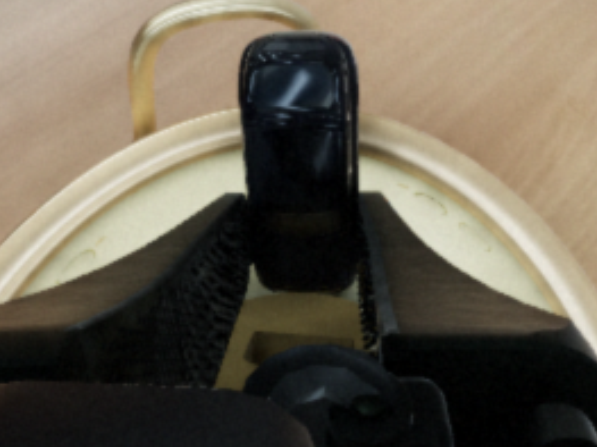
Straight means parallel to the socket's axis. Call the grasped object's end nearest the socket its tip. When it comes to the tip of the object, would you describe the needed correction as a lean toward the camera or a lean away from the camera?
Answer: Toward
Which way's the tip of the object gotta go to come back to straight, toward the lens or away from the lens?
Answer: Toward
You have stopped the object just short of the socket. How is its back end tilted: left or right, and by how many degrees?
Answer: Left, 5.9°
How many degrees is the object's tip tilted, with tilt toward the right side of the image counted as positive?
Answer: 5.9°
